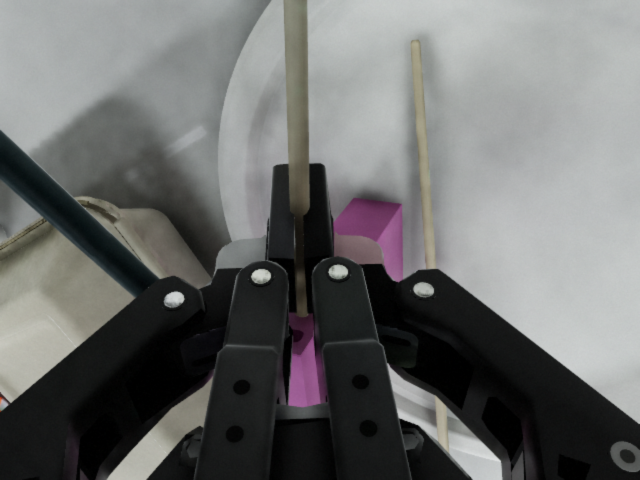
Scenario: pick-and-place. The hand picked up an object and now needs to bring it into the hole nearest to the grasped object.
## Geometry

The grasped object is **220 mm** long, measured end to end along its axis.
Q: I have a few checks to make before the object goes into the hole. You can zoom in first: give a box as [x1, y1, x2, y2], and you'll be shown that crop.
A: [240, 230, 390, 380]
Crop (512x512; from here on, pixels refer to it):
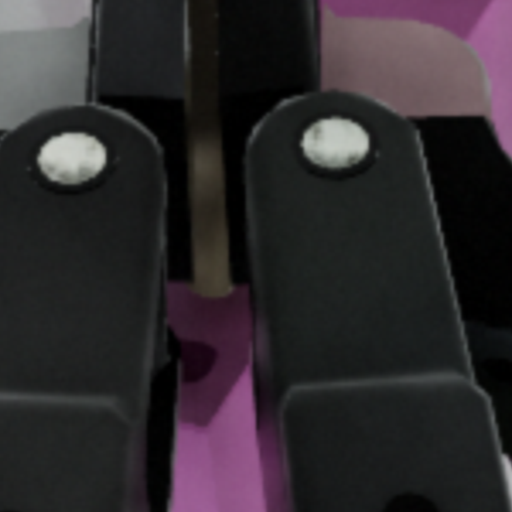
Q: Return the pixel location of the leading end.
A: (211, 279)
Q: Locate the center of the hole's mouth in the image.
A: (183, 361)
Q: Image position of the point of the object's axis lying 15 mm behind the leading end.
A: (209, 164)
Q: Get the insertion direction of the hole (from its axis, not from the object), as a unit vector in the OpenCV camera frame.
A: [0.08, 0.85, 0.52]
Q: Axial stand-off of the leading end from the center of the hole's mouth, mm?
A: 1 mm
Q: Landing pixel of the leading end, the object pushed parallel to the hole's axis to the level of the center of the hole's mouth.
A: (212, 289)
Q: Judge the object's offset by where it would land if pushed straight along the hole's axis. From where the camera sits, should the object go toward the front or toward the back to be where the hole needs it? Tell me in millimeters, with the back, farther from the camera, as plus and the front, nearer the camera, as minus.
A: -9 mm
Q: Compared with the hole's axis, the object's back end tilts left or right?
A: right
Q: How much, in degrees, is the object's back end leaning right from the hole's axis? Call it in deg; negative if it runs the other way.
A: 4
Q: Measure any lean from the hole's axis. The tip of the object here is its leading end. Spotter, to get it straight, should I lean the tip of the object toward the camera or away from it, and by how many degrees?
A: Toward the camera, 13°
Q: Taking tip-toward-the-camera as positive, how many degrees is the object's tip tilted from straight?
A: -13 degrees
